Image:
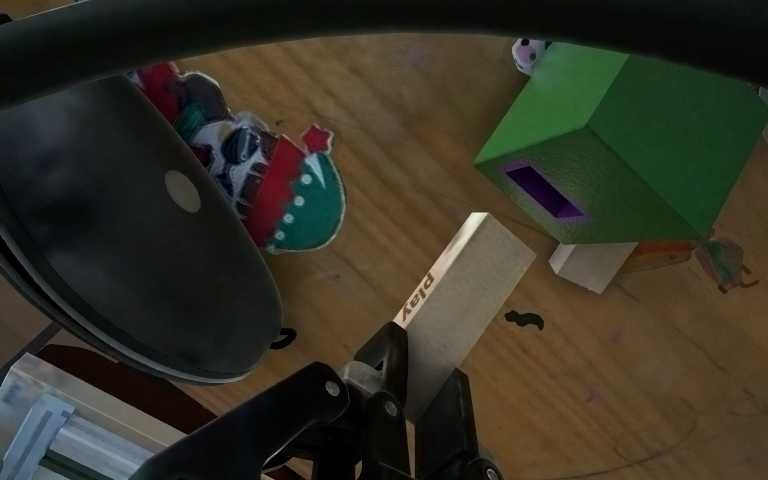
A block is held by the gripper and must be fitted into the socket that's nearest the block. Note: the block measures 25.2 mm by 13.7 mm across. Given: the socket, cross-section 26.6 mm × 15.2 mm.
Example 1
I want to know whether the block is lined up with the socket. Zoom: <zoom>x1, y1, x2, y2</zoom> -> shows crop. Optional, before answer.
<zoom>340, 160, 660, 480</zoom>
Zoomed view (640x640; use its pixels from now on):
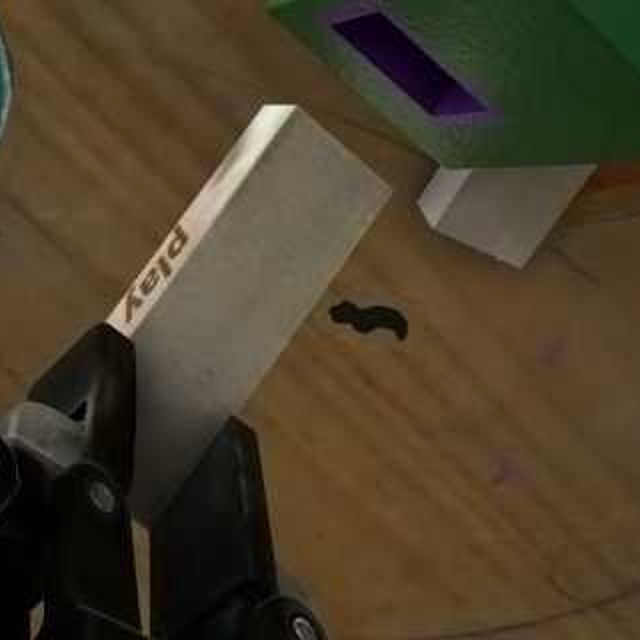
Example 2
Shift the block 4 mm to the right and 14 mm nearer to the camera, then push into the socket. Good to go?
Not yet. Swing the block's rear end 3 degrees to the right and 5 degrees nearer to the camera, pivoting on its leading end. Then make that move, and push it straight in.
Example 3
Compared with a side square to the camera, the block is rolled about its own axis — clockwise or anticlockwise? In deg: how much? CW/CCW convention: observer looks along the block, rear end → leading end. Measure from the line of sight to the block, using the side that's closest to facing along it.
25 degrees clockwise
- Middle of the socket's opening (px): (407, 67)
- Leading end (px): (328, 146)
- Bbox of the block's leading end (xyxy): [263, 103, 396, 190]
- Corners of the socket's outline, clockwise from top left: (329, 25), (379, 11), (489, 110), (432, 117)
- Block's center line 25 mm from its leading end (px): (250, 255)
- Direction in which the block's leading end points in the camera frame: [0.60, -0.79, 0.13]
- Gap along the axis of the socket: 15 mm
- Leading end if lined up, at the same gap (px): (365, 134)
